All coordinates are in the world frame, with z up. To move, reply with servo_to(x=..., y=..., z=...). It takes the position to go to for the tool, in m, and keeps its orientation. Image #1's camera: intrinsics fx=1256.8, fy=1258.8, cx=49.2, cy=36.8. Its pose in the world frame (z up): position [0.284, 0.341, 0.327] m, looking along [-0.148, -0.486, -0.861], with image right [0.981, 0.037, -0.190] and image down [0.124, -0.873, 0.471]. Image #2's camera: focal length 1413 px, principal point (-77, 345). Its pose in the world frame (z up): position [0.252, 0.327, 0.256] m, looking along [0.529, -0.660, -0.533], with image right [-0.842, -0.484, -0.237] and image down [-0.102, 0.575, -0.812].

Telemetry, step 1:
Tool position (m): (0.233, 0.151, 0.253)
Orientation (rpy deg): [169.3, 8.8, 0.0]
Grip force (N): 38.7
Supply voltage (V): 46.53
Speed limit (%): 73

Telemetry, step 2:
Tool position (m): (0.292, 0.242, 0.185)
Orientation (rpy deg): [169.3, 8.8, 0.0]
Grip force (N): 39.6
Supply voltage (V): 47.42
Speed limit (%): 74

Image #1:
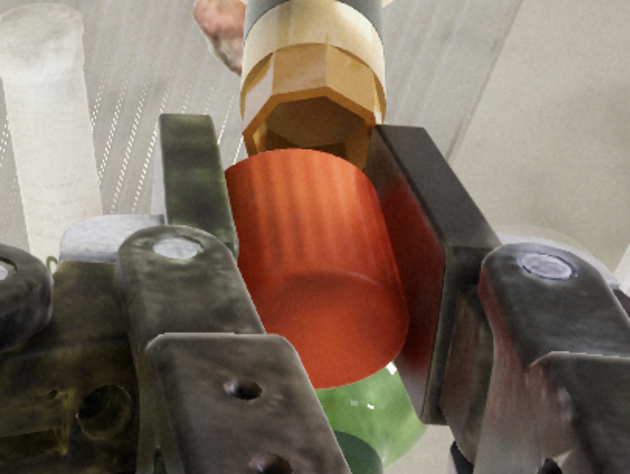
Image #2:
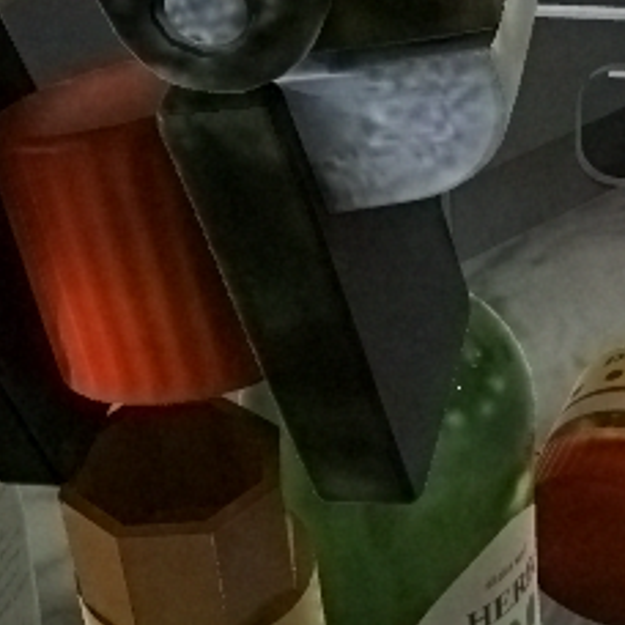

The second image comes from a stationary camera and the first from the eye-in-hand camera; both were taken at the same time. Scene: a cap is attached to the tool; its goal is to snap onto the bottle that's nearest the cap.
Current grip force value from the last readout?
39.6 N
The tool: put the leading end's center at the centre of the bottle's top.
servo_to(x=0.294, y=0.246, z=0.176)
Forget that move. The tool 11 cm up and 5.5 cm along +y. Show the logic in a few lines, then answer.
Now at (0.292, 0.242, 0.185)
Move by (0.000, 0.055, 0.110)
x: 0.292 + 0.000 = 0.292
y: 0.242 + 0.055 = 0.297
z: 0.185 + 0.110 = 0.295
So: servo_to(x=0.292, y=0.297, z=0.295)
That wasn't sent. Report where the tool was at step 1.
(0.233, 0.151, 0.253)
